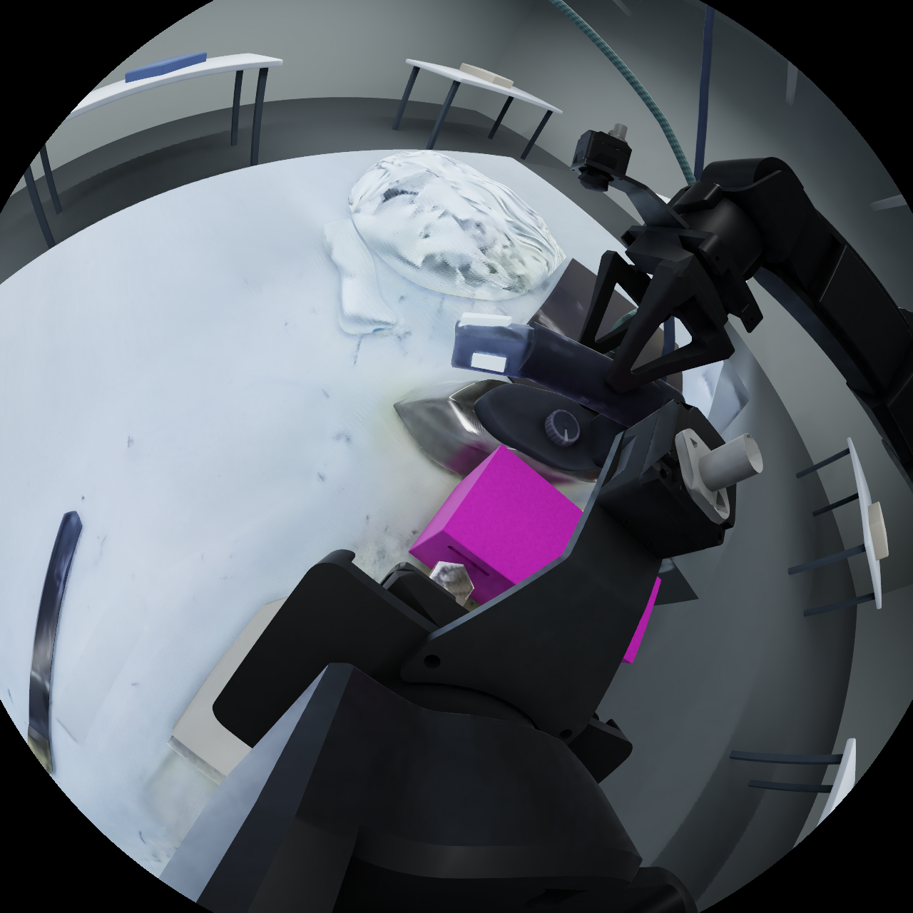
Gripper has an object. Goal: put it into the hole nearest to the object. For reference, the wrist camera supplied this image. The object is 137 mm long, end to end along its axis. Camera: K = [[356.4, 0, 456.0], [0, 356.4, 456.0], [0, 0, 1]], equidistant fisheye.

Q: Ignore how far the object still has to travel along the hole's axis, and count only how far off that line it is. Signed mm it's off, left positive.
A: 1.9 mm

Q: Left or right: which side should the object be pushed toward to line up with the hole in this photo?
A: right

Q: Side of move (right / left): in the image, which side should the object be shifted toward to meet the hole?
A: Right

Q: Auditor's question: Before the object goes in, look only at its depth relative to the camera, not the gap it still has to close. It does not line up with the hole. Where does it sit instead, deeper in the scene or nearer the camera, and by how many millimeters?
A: Deeper in the scene, 5.5 mm

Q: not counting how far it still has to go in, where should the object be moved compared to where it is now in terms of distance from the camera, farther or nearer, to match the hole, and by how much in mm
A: nearer, 5.5 mm

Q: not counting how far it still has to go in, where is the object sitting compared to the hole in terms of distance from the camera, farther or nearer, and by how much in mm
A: farther, 5.5 mm

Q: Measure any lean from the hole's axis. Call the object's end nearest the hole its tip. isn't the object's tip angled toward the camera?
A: no

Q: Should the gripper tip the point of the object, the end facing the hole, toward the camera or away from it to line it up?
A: Toward the camera
